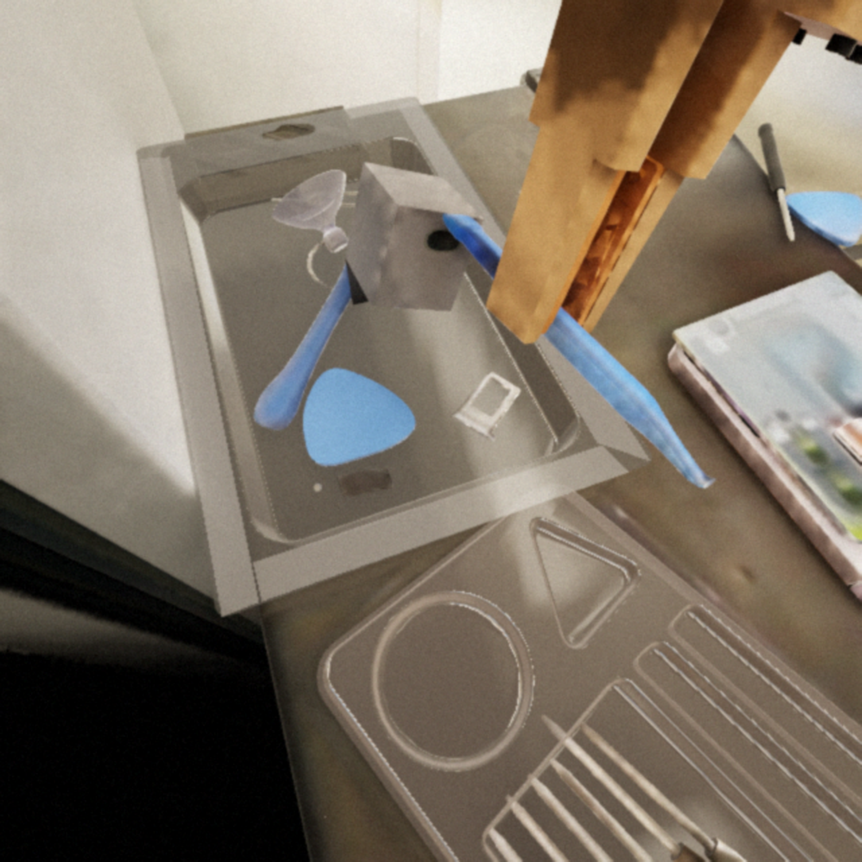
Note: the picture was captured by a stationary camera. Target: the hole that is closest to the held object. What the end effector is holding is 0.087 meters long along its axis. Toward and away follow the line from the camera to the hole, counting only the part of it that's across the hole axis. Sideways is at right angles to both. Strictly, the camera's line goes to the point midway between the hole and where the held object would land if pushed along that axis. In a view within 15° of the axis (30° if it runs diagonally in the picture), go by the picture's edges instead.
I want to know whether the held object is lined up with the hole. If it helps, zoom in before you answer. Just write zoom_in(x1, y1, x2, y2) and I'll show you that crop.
zoom_in(410, 140, 550, 280)
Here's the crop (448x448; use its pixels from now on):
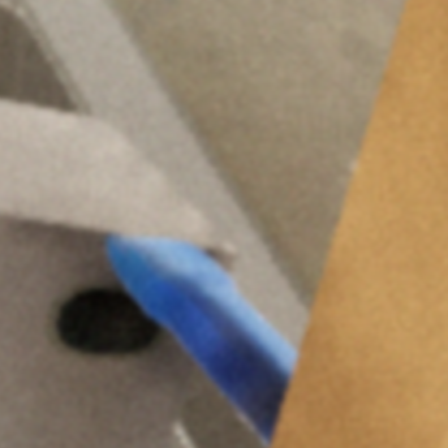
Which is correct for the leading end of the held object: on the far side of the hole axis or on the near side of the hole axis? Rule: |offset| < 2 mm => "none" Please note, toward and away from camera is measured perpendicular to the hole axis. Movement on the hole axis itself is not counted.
near side
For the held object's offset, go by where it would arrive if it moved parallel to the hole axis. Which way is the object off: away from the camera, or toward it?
toward
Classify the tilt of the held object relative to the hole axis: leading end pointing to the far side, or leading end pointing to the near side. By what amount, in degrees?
near side, 13.0°
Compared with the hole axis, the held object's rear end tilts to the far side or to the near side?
far side
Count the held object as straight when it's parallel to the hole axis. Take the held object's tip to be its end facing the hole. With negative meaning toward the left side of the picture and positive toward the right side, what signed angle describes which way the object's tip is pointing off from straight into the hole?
-1.7°
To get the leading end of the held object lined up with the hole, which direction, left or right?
left
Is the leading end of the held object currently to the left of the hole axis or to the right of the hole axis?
right
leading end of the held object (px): (140, 242)
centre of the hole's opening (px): (109, 322)
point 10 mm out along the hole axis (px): (157, 380)
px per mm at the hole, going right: 12.5
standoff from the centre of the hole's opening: 2 mm
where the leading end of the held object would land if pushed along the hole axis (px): (130, 231)
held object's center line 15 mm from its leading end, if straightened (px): (220, 329)
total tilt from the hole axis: 13.1°
